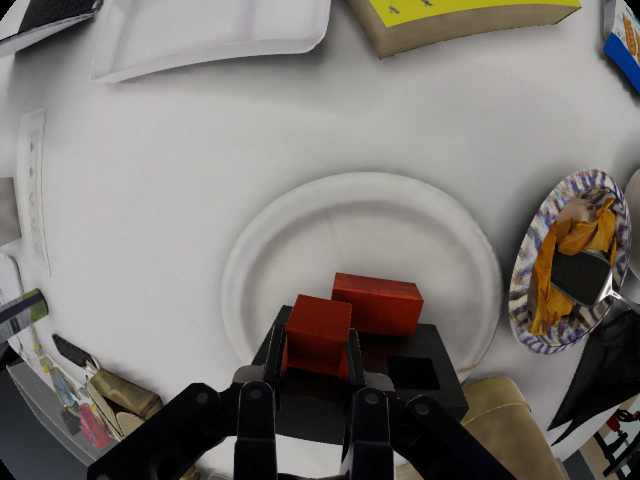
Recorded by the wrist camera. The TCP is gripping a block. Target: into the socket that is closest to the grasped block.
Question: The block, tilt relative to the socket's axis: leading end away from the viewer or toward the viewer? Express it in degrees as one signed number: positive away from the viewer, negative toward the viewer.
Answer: 11.2

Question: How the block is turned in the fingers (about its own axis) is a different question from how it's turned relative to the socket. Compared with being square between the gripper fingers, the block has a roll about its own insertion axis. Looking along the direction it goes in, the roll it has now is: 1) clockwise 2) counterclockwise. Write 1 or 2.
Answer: 1

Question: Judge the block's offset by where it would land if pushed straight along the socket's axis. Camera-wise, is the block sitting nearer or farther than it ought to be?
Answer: nearer

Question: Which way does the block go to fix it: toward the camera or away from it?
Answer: Away from the camera, 1.5 mm.

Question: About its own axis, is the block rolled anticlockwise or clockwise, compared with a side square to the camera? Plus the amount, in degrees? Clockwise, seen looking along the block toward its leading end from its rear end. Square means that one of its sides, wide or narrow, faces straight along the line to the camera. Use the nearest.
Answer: 3.9° clockwise
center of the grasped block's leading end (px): [315, 352]
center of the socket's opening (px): [311, 360]
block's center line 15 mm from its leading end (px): [318, 334]
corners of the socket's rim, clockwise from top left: [291, 341], [338, 349], [334, 381], [279, 371]
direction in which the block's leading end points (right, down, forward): [-0.11, 0.89, 0.45]
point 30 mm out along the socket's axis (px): [316, 317]
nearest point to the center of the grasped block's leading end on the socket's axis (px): [312, 350]
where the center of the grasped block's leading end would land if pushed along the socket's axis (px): [314, 362]
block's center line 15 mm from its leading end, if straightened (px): [318, 330]
